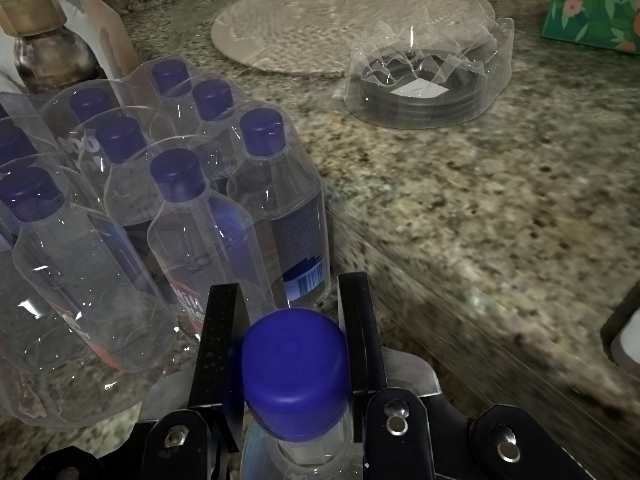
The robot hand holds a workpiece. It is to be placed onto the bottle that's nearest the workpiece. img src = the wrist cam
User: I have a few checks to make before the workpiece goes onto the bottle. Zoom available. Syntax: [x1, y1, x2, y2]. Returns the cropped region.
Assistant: [210, 300, 390, 480]
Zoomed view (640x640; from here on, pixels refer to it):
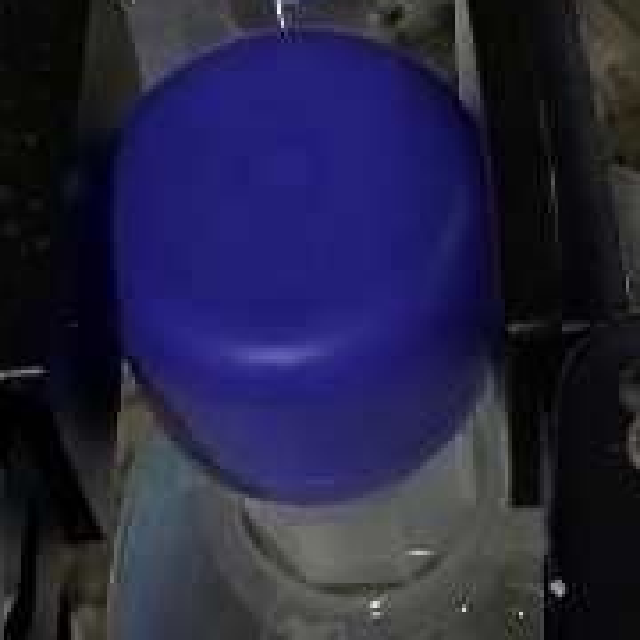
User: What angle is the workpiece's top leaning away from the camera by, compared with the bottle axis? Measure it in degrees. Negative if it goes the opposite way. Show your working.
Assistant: If it were straight, the workpiece would be seen about 24° from end-on
It's seen about 28° from end-on
Its top leans 28 - 24 = 4° farther from the camera, so its lower end points closer to the camera
So: 4
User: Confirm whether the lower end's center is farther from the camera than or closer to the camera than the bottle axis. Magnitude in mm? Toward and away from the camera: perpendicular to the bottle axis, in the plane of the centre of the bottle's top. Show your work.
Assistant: Lower end at [317, 314], bottle at [342, 389]
Gap along the axis ≈ 19.7 mm
Pushed straight on, it lands at [341, 407]
Its miss has a component of 17.3 px closer to the camera
Scale that way ≈ 11.19 px/mm
Offset = 17.3 / 11.19 = 1.5 mm
So: Closer, 1.5 mm
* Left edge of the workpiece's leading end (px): [135, 367]
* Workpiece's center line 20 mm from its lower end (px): [285, 176]
